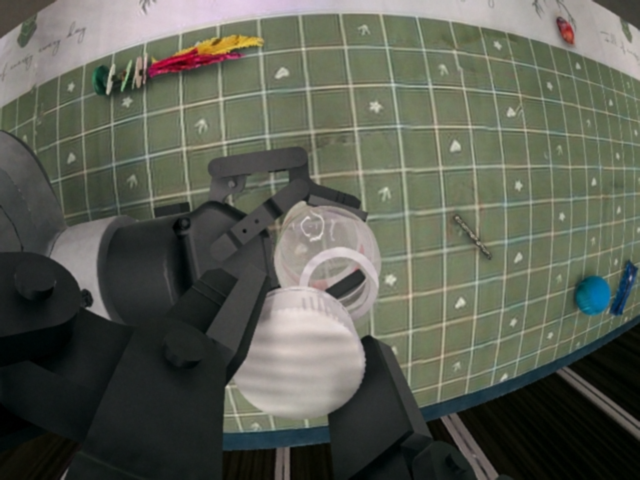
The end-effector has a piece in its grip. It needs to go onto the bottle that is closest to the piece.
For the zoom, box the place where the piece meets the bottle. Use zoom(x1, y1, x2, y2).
zoom(150, 150, 410, 410)
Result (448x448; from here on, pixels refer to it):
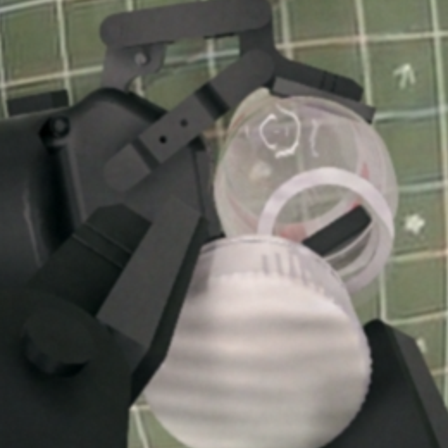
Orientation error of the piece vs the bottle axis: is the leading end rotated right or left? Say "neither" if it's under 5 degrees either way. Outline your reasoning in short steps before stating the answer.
Leading end at [253, 327]
10 mm back along its center line: [254, 360]
If it were straight, that would be at [254, 360]
The difference has a component of 0.1 px left
At about 7.08 px/mm, that's 0.1 / 7.08 = 0.0 mm
Its tail end leans asin(0.0 / 10) = 0° that way
Answer: neither
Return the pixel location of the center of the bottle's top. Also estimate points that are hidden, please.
[326, 237]
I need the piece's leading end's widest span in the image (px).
197
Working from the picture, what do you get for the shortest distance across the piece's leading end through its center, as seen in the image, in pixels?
172
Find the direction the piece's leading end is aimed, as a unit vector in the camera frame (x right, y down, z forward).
[-0.08, -0.16, 0.98]
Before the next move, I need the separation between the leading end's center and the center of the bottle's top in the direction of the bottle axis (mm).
43.6
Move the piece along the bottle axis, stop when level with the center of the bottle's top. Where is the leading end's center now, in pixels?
[251, 240]
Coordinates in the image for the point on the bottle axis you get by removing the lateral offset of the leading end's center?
[365, 321]
